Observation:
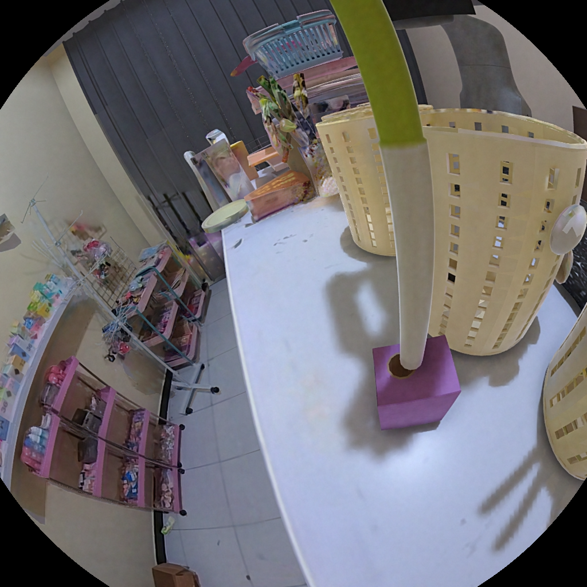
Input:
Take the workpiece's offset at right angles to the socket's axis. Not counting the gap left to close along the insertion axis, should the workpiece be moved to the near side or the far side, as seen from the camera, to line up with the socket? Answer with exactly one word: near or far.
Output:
far
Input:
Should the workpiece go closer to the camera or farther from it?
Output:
Farther
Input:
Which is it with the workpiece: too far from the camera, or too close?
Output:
Too close to the camera, 1 mm.
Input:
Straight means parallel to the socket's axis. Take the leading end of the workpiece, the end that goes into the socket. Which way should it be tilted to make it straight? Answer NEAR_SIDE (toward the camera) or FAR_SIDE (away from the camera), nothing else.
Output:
FAR_SIDE
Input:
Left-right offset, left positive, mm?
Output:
-3 mm
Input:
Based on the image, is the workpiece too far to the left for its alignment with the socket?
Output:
No
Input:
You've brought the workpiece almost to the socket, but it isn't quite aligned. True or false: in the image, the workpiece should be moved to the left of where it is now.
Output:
True
